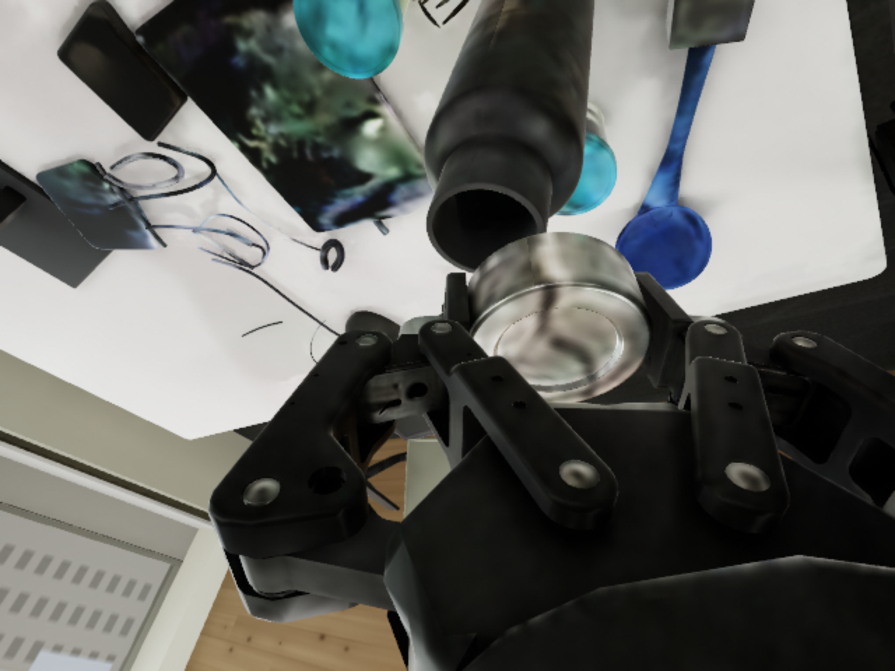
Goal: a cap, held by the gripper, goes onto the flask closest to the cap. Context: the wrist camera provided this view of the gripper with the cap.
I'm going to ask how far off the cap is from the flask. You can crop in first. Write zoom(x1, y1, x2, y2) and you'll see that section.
zoom(320, 0, 820, 500)
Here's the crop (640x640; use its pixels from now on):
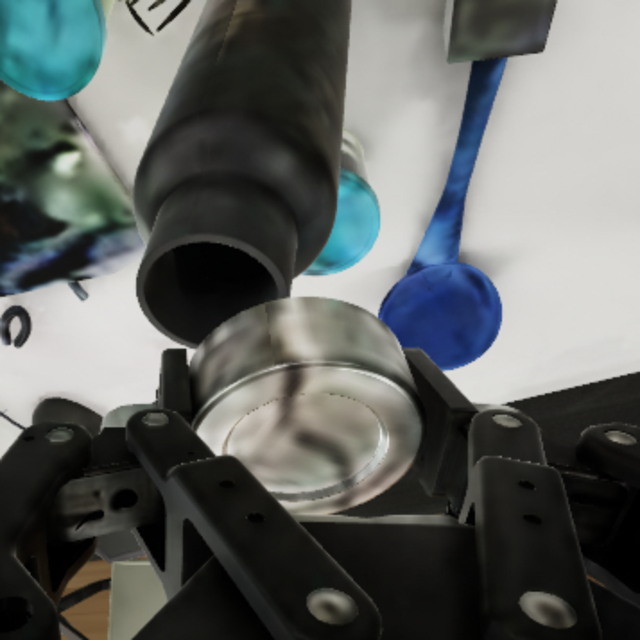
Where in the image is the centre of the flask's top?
(210, 299)
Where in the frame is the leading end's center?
(291, 385)
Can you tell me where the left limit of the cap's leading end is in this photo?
(183, 381)
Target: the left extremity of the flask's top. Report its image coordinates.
(134, 288)
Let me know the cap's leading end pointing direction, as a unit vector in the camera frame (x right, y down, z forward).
[0.01, -0.73, 0.69]
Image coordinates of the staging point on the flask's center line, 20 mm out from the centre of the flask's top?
(199, 345)
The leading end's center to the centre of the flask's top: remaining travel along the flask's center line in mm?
36.6 mm
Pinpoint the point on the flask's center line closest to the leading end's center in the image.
(189, 388)
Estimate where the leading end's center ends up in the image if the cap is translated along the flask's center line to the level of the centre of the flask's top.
(301, 292)
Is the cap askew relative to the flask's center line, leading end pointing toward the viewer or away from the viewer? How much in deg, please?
8° away
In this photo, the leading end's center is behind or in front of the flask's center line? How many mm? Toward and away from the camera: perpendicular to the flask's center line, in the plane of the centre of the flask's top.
7.9 mm in front
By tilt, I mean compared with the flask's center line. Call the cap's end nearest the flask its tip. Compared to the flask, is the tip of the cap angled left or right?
Left.
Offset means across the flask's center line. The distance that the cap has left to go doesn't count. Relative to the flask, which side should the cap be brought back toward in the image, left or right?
Left
